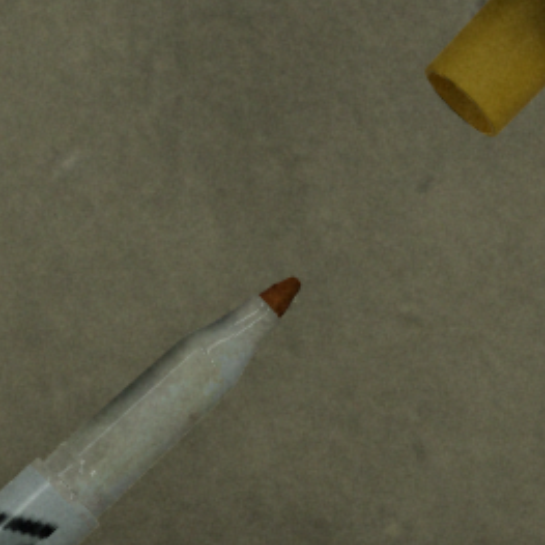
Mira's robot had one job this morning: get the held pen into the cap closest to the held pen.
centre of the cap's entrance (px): (460, 103)
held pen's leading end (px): (298, 279)
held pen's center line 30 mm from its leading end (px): (94, 467)
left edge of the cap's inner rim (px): (429, 73)
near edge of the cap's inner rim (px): (466, 96)
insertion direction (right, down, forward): [0.68, -0.70, 0.22]
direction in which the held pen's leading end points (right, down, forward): [0.73, -0.67, 0.16]
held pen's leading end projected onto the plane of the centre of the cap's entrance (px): (467, 103)

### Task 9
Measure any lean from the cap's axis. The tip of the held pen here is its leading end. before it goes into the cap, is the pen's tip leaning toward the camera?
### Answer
yes

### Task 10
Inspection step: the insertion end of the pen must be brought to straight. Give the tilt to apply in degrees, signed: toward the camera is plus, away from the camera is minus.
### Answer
-3°

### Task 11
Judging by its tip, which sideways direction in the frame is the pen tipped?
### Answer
Right

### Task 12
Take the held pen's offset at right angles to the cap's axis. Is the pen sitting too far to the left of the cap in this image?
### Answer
No
